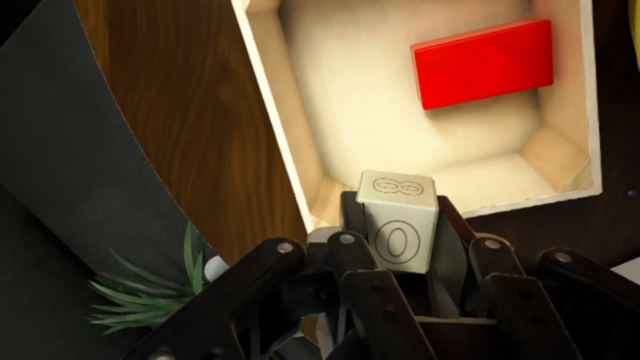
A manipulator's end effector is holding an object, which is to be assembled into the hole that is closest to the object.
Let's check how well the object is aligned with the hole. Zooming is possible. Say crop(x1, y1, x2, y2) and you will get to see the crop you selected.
crop(240, 110, 470, 340)
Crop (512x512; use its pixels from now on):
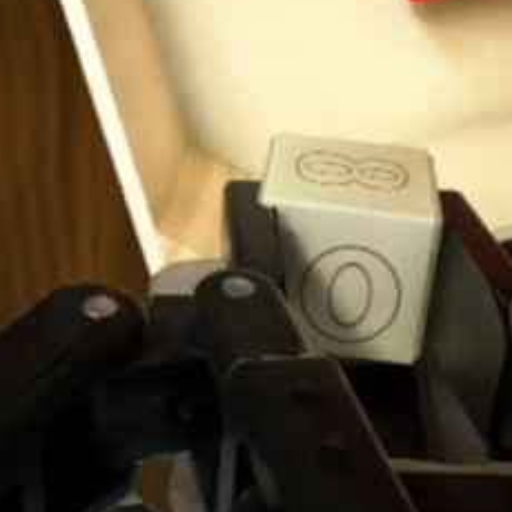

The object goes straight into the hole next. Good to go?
No. Tilt the object's tail end 15° left and 4° to the far side, pivoting on its leading end. Twist it 3° counterclockwise, as seen from its tail end. Shift the object 3 mm left. Then slide it straight in.

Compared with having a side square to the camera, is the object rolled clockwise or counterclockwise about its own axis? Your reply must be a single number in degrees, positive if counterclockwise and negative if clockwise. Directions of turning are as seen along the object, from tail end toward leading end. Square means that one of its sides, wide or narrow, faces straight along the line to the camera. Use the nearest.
+4

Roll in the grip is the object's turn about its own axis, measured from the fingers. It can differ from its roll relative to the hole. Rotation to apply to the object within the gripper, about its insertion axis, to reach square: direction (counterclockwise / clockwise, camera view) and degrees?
counterclockwise, 10°

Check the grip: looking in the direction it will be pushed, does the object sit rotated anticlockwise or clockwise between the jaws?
It sits rotated clockwise between the jaws.
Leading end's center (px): (333, 310)
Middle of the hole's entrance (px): (334, 414)
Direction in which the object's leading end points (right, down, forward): [-0.05, 0.90, 0.43]
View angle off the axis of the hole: 53°
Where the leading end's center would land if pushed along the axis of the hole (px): (350, 413)
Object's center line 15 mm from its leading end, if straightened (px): (321, 240)
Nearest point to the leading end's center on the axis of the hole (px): (316, 311)
